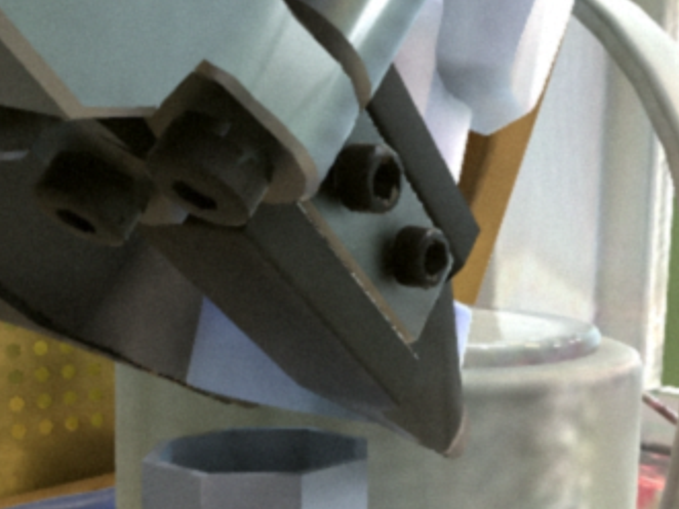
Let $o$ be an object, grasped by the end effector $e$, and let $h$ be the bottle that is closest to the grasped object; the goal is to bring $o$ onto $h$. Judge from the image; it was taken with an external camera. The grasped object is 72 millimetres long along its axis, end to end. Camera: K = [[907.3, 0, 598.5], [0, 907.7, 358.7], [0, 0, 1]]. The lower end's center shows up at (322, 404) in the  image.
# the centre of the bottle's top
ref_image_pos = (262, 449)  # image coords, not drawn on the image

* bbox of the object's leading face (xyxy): [186, 379, 449, 429]
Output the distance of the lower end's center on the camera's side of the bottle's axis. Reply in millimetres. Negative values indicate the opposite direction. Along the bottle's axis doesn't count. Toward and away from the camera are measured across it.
-1.9
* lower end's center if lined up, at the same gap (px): (262, 407)
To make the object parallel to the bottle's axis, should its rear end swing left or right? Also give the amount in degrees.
left, 11°
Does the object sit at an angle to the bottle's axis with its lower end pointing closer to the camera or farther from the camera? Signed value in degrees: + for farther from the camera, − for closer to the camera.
-6
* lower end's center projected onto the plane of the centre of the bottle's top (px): (322, 444)
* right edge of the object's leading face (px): (447, 425)
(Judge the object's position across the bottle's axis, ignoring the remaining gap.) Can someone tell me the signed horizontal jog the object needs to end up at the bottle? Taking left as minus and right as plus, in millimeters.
-7.1 mm
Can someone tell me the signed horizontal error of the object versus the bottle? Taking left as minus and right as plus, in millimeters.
+7.1 mm
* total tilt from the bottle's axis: 12°
